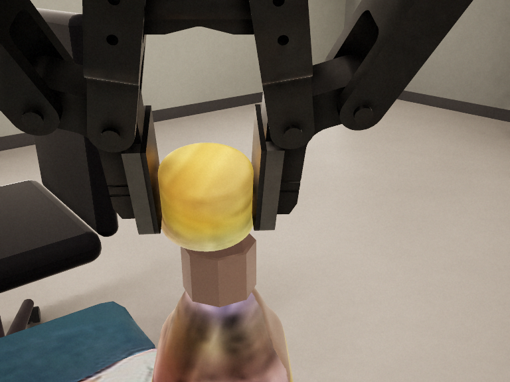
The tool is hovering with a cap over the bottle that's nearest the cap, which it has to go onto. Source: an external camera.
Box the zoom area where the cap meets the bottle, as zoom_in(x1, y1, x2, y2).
zoom_in(110, 120, 310, 320)
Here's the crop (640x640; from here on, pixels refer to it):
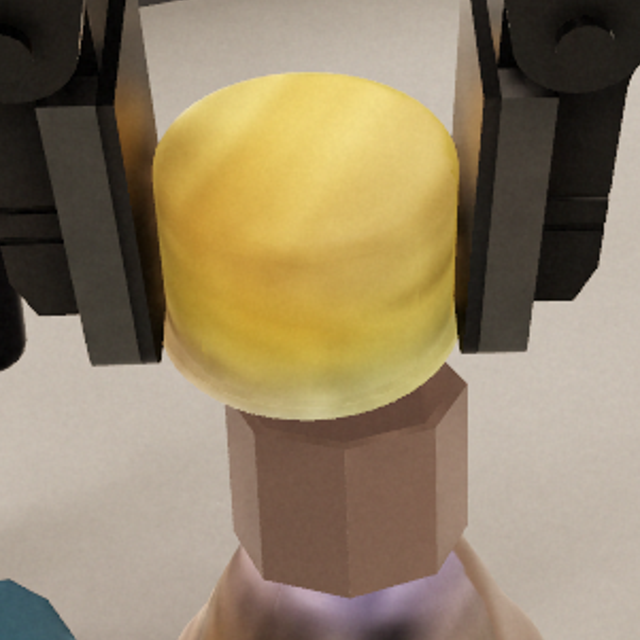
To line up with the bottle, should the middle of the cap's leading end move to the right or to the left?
Right
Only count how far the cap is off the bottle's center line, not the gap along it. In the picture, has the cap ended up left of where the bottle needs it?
Yes
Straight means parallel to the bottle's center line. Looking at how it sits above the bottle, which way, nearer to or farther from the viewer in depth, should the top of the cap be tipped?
Away from the viewer
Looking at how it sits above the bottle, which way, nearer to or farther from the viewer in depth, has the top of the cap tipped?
Toward the viewer
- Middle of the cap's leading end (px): x=311, y=313
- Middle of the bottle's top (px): x=346, y=387
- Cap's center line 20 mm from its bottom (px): x=306, y=166
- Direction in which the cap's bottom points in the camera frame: [-0.03, 0.78, 0.63]
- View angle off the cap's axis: 48°
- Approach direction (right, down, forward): [0.00, 0.92, 0.39]
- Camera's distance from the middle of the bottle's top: 17.9 cm
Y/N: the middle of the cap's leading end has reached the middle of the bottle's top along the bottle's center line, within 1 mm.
No
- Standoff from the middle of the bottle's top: 9 mm
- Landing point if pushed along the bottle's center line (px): x=314, y=388
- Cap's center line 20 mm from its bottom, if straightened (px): x=304, y=140
